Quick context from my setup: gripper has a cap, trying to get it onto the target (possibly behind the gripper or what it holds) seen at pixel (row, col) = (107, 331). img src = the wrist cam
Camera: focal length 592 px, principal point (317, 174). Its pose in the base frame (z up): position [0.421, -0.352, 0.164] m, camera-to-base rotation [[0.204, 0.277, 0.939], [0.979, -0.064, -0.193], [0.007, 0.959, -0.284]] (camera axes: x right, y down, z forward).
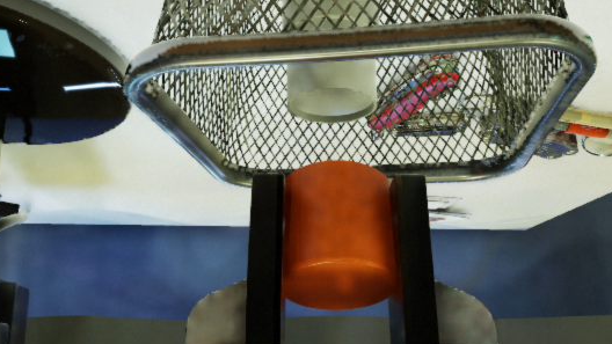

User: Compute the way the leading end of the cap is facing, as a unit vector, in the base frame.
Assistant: [0.31, -0.06, -0.95]
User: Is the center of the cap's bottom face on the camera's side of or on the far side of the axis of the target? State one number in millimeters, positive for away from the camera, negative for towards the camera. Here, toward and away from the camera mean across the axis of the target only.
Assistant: -5.3
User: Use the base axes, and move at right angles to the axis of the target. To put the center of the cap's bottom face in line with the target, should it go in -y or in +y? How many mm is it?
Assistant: 1.5 mm -y
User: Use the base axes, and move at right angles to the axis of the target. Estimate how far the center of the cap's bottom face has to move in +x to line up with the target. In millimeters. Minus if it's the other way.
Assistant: 5.2
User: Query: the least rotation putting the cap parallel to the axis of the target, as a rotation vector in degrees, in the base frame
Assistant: [4, 18, 0]
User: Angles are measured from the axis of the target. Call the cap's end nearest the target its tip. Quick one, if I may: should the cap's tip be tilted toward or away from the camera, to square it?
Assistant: Toward
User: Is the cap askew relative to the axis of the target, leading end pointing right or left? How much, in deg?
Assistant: 1° left
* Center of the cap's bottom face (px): (335, 192)
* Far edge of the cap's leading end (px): (335, 220)
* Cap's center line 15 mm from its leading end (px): (336, 247)
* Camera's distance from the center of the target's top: 15.8 cm
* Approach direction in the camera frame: [-0.01, -0.96, 0.28]
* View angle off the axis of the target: 67°
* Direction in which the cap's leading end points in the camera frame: [-0.01, -0.82, 0.57]
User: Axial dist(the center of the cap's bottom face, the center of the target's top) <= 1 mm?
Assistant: No
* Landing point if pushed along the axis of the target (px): (333, 98)
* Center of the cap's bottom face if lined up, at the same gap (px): (333, 197)
